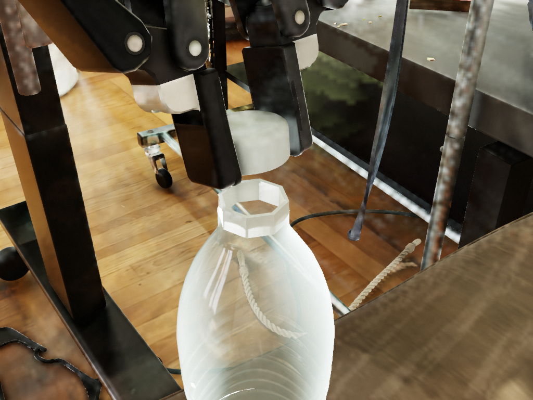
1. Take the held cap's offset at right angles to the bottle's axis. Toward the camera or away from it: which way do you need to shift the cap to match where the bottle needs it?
Toward

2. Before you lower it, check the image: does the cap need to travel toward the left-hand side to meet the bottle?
No

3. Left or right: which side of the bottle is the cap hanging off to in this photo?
left

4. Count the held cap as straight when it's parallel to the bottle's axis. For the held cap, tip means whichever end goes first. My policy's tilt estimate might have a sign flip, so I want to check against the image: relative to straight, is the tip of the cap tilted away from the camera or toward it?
The tip is tilted toward the camera.

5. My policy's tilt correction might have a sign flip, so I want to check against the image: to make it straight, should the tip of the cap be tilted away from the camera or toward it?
The tip should be tilted away from the camera.

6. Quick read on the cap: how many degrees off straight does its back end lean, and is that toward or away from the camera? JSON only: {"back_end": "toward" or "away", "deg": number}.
{"back_end": "away", "deg": 6}

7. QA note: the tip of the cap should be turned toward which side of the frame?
Left

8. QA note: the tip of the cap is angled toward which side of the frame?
Right
